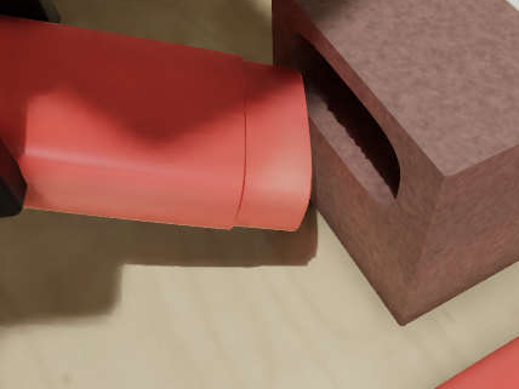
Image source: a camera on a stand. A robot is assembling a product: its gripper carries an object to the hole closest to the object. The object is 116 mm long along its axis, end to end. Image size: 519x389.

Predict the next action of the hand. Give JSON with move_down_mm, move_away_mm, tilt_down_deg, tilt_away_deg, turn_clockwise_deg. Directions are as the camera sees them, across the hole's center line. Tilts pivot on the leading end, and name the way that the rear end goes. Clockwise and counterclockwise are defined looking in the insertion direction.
{"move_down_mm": -2.3, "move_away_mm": -6.3, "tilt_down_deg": 29, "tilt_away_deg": -5, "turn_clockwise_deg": 0}
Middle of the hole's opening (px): (339, 119)
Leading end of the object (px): (297, 146)
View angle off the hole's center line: 67°
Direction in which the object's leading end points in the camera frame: [0.93, 0.11, 0.36]
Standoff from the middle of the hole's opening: 9.2 mm
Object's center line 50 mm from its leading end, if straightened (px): (67, 238)
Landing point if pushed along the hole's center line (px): (333, 132)
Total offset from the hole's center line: 6.7 mm
